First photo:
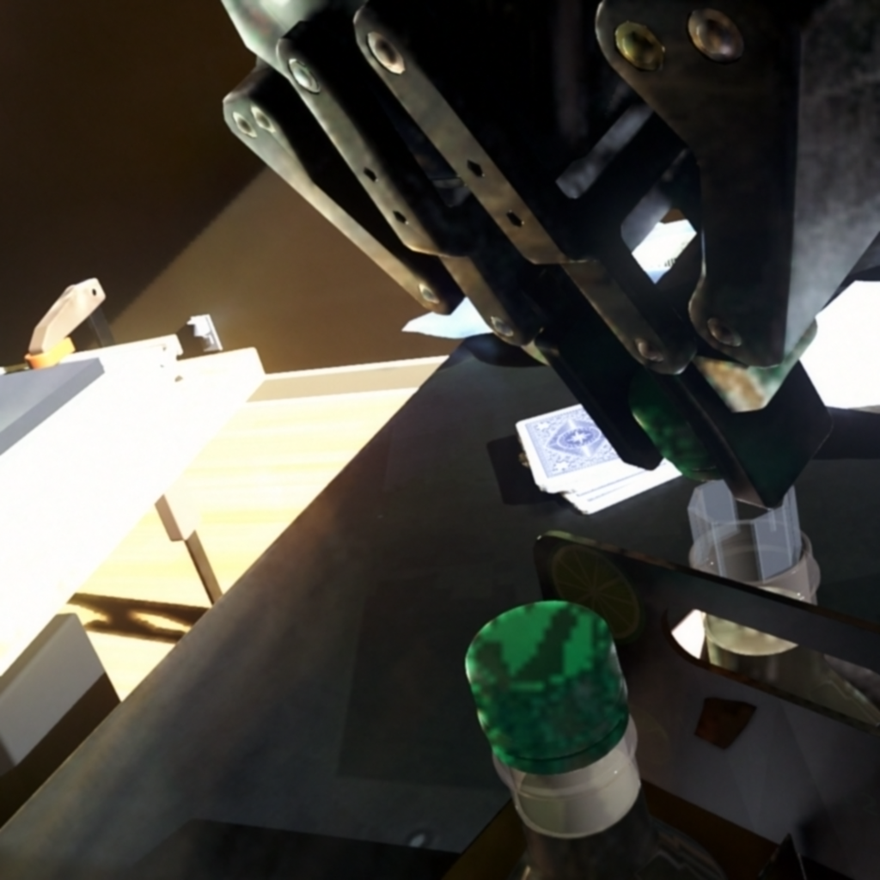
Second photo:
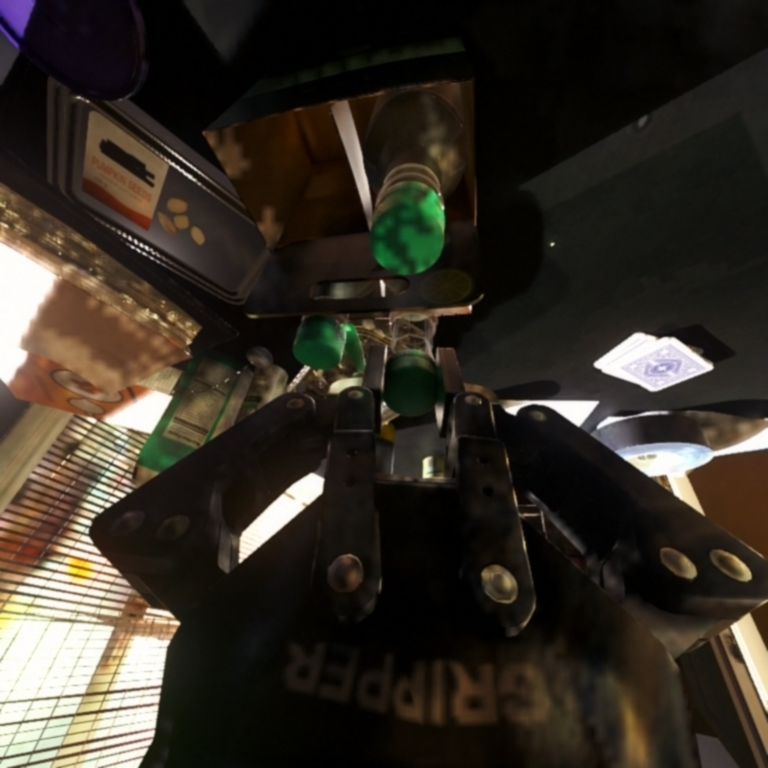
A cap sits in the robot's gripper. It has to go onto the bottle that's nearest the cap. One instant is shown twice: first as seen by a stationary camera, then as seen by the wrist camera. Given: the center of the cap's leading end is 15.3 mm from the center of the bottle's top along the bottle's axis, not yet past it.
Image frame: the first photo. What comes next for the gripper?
Tilt the cap's rear end 19° right and 17° to the far side, pivoting on its leading end. Then slide it straight on.
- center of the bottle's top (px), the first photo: [741, 497]
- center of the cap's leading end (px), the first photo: [728, 429]
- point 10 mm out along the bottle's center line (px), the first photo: [734, 453]
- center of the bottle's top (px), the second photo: [411, 348]
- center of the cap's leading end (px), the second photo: [410, 373]
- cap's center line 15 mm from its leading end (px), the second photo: [410, 390]
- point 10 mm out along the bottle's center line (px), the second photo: [410, 364]
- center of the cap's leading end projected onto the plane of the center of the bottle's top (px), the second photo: [411, 348]
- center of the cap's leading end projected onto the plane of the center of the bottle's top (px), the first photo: [739, 497]
